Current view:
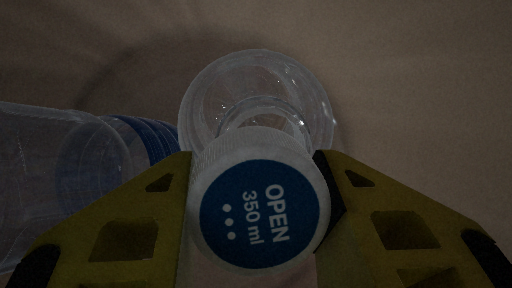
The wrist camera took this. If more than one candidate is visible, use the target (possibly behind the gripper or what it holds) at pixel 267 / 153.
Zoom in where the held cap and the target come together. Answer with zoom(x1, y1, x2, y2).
zoom(160, 68, 380, 288)
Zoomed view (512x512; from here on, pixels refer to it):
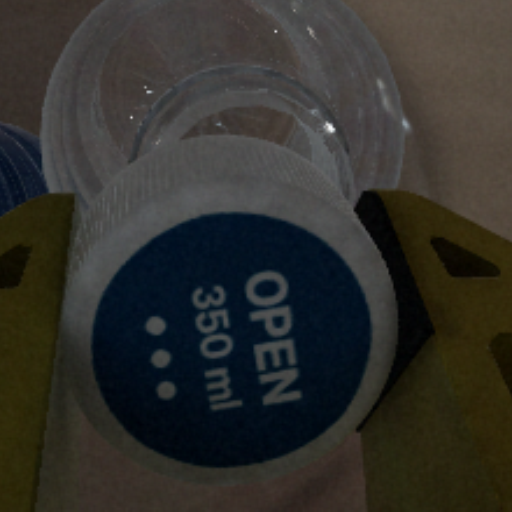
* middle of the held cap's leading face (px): [219, 277]
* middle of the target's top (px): [249, 199]
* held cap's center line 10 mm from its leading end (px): [228, 321]
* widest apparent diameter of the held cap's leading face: 296 px
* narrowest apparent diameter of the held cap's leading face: 271 px
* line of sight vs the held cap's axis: 24 degrees
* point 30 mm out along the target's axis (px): [282, 270]
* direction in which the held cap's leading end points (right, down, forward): [-0.09, -0.29, 0.95]
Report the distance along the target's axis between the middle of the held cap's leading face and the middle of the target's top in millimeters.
Hard to tell when looking along the axis: about 8 to 19 mm. A look from the side would settle it.
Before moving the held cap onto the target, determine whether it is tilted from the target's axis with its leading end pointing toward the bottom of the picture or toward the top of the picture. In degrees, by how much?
7 degrees up
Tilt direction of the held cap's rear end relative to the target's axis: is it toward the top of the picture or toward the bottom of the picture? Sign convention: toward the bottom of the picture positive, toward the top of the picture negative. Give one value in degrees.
7
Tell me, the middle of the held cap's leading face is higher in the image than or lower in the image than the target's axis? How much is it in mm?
5 mm lower
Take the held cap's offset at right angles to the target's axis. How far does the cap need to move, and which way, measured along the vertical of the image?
5 mm toward the top
